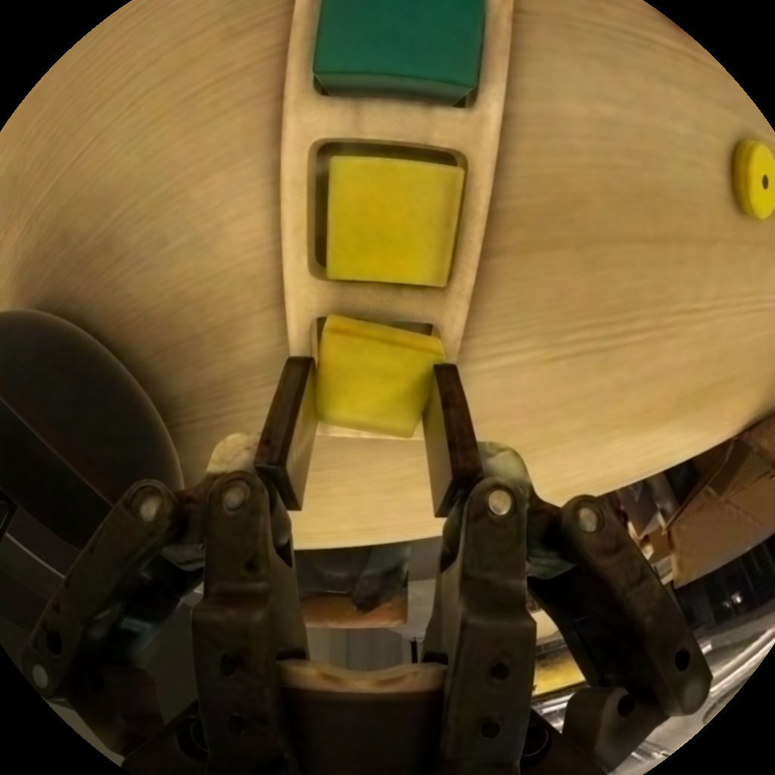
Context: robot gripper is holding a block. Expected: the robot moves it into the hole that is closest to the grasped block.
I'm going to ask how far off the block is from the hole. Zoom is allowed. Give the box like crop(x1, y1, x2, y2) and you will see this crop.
crop(230, 230, 490, 490)
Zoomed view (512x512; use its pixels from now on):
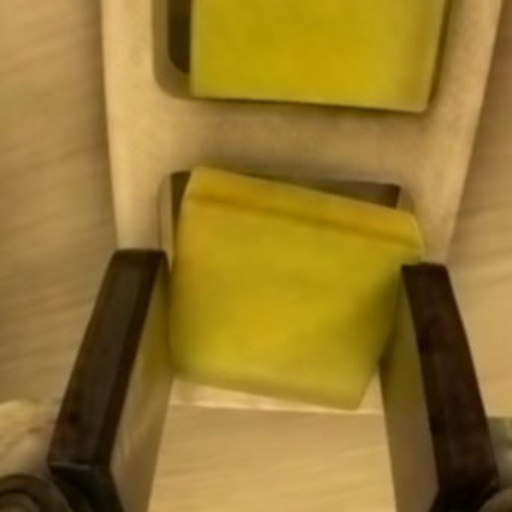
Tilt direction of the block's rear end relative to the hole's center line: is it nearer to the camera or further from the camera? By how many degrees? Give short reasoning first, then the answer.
If it were straight, the block would be seen about 35° from end-on
It's seen about 34° from end-on
Its rear end leans 35 - 34 = 1° nearer to the camera, so its leading end points further from the camera
Answer: Nearer, 1°
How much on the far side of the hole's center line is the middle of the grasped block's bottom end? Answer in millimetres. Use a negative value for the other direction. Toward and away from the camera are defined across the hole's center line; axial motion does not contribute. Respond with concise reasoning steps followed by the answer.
Leading end at (282, 277), hole at (280, 283)
Gap along the axis ≈ 5.0 mm
Pushed straight in, it lands at (282, 259)
Its miss has a component of 24.4 px nearer to the camera
Scale that way ≈ 5.03 px/mm
Offset = 24.4 / 5.03 = 4.9 mm
Answer: -4.9
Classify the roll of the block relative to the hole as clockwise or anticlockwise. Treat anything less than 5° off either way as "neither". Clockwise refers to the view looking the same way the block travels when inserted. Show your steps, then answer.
Across its leading end, its midline runs from (178, 256) to (382, 297)
Matched to the hole, that would run from (178, 270) to (386, 283)
So it's rolled about 9° clockwise
Answer: Clockwise
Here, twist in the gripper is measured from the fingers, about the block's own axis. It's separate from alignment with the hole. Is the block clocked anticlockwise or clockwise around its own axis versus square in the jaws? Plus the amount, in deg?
Clockwise, 11°
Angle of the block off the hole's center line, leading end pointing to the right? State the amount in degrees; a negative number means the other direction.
+1
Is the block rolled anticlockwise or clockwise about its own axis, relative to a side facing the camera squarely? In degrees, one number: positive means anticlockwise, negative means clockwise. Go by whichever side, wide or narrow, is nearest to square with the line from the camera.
-10
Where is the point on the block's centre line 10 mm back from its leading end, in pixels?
(280, 316)
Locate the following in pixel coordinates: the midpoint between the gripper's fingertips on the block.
(279, 298)
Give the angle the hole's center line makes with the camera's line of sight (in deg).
36°
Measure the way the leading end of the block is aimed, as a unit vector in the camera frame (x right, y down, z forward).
[-0.01, -0.60, 0.80]
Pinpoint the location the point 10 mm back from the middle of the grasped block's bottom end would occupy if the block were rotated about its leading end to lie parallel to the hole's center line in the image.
(281, 317)
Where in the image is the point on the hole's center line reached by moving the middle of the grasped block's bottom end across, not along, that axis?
(279, 301)
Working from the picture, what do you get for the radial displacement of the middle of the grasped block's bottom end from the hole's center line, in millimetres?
4.9 mm
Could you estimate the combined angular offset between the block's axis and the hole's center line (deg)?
2°
